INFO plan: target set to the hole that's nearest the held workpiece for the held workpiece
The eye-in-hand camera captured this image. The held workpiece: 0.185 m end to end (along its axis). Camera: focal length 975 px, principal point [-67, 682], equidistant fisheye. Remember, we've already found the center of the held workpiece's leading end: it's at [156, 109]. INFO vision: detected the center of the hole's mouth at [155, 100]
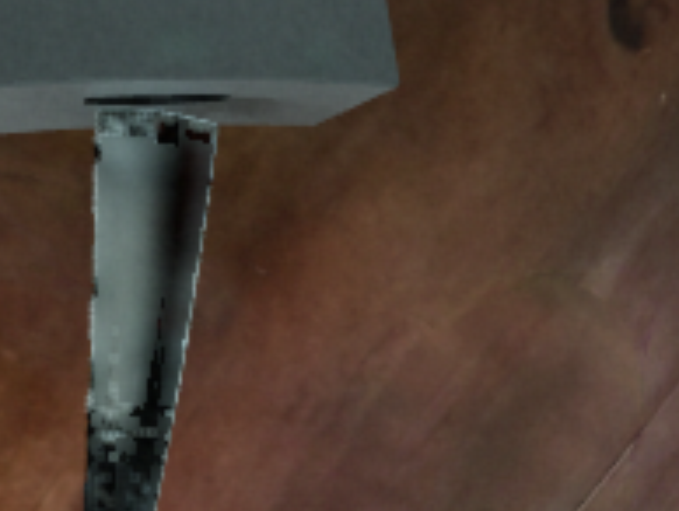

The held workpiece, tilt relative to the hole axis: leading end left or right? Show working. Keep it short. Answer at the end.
Leading end at [156, 109]
50 mm back along its center line: [129, 432]
If it were straight, that would be at [191, 443]
The difference has a component of 62.3 px left
At about 6.57 px/mm, that's 62.3 / 6.57 = 9.5 mm
Its back end leans asin(9.5 / 50) = 11° that way, so its leading end points right
=> Right

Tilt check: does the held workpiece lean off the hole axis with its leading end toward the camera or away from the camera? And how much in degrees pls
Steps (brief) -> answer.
If it were straight, the held workpiece would be seen about 78° from end-on
It's seen about 86° from end-on
Its back end leans 86 - 78 = 8° away from the camera, so its leading end points toward the camera
=> Toward, 8 deg

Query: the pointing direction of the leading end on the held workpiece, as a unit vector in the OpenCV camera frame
[0.03, -0.86, -0.50]

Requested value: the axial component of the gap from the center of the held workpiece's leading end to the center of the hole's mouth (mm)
1.8 mm

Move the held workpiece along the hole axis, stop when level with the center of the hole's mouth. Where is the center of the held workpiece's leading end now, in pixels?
[154, 98]

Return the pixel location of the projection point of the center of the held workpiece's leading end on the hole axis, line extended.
[156, 111]

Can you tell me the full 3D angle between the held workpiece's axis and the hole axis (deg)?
14 deg
